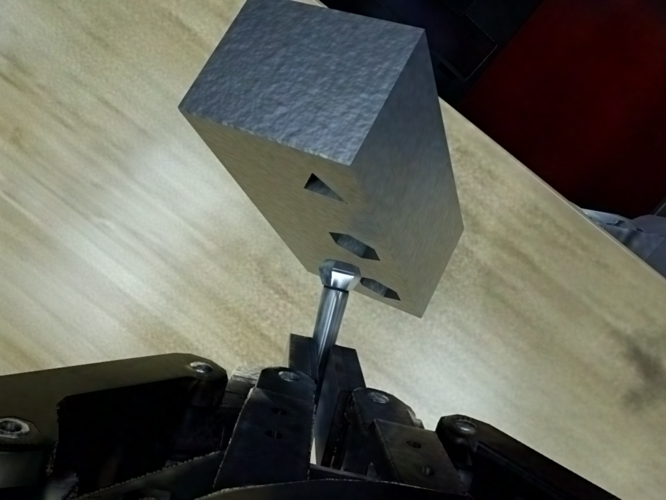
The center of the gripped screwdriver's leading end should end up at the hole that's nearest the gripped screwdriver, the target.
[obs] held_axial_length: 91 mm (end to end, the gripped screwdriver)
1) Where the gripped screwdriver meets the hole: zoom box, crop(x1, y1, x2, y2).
crop(220, 170, 430, 380)
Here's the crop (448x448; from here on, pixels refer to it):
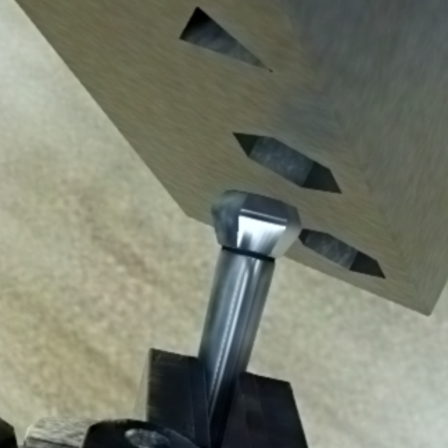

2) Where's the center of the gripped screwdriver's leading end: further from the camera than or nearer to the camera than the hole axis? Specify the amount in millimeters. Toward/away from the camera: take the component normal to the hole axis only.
5 mm nearer

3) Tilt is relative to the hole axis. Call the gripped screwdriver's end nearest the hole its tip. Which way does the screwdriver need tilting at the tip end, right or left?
Right

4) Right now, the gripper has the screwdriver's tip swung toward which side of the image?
Left

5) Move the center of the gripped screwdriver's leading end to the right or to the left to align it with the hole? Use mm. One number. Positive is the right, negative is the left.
1

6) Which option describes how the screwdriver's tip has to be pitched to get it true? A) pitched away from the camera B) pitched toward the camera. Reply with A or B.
A

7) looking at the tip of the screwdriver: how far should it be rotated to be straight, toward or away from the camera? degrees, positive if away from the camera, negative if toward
+10°
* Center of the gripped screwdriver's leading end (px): x=262, y=196
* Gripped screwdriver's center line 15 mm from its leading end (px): x=235, y=308
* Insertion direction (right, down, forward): [0.46, -0.85, 0.25]
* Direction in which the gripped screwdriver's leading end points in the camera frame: [0.23, -0.97, 0.08]
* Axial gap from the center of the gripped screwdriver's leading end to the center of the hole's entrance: 7 mm
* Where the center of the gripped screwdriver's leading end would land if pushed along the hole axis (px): x=286, y=151
